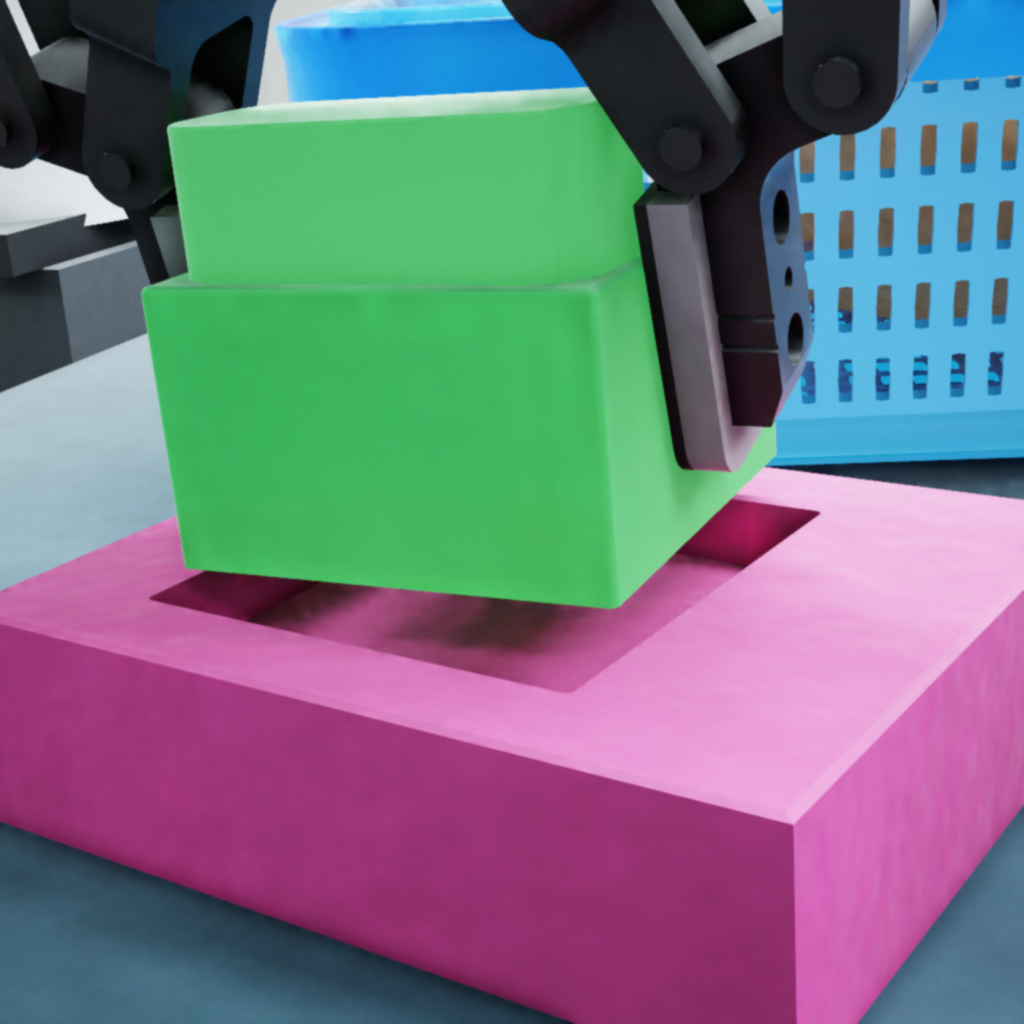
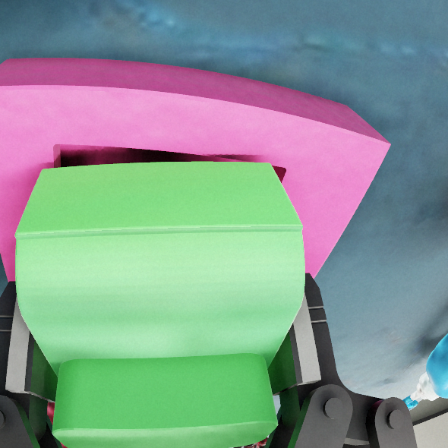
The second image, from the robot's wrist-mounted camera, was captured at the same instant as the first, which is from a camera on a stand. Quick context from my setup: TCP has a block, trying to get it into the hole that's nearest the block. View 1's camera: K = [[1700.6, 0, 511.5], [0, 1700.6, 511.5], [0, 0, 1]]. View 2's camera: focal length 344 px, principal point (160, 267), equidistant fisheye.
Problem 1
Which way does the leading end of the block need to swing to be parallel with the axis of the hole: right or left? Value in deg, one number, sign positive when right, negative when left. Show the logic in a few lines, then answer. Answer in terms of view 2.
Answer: Leading end at (158, 247)
50 mm back along its center line: (164, 400)
If it were straight, that would be at (169, 399)
The difference has a component of 4.8 px left
At about 4.35 px/mm, that's 4.8 / 4.35 = 1.1 mm
Its back end leans asin(1.1 / 50) = 1° that way, so its leading end points right
=> -1
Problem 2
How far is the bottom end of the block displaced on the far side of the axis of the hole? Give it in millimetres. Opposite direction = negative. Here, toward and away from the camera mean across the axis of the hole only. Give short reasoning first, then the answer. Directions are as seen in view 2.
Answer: View 2: leading end at (158, 247), hole at (159, 241)
View 1: leading end at (495, 507), hole at (494, 554)
Let g be the gap along the axis, d the offset away from view 2's camera, and s the offset to the right in view 2
s ≈ -0.7 mm
In view 2 it looks 1.9 mm out along the axis: 0.68 g + 0.73 d = 1.9
In view 1 it looks 6.4 mm out along the axis: 0.94 g - 0.31 d - 0.15 s = 6.4
Solving: g = 5.8 mm, d = -2.8 mm
=> -2.8
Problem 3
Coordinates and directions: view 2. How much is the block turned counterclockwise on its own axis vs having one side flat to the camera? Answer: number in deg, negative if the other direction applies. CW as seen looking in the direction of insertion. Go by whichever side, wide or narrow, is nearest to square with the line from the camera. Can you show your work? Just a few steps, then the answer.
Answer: Across its leading end, its midline runs from (62, 251) to (253, 245)
Square to the camera, that would run from (62, 252) to (253, 244)
So it's rolled about 1° clockwise
=> -1
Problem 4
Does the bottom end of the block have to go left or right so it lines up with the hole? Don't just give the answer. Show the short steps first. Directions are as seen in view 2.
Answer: Leading end at (158, 247), hole at (159, 241)
Gap along the axis ≈ 5.8 mm
Pushed straight in, it lands at (157, 235)
Its miss has a component of 2.0 px left
Scale that way ≈ 3.01 px/mm
Offset = 2.0 / 3.01 = 0.7 mm
=> Right
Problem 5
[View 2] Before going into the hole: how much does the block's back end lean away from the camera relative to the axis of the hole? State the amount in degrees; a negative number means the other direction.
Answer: 0
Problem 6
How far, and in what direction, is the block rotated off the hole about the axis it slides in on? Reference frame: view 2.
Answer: 9 degrees counterclockwise
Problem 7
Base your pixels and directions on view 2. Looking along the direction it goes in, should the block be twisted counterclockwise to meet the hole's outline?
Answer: No.
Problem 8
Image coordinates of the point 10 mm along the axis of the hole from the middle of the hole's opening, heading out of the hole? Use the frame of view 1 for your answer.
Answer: (489, 485)
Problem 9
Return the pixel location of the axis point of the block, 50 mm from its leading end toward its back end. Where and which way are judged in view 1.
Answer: (460, 144)
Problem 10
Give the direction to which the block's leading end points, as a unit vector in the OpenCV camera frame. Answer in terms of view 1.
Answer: [0.09, 0.94, 0.32]
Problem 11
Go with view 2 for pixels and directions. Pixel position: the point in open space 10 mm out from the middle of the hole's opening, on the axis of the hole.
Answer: (161, 263)
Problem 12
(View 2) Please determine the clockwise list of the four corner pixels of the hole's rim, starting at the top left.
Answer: (52, 143), (287, 168), (227, 304), (65, 298)
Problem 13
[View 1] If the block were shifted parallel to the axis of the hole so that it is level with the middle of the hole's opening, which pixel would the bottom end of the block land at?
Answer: (498, 546)
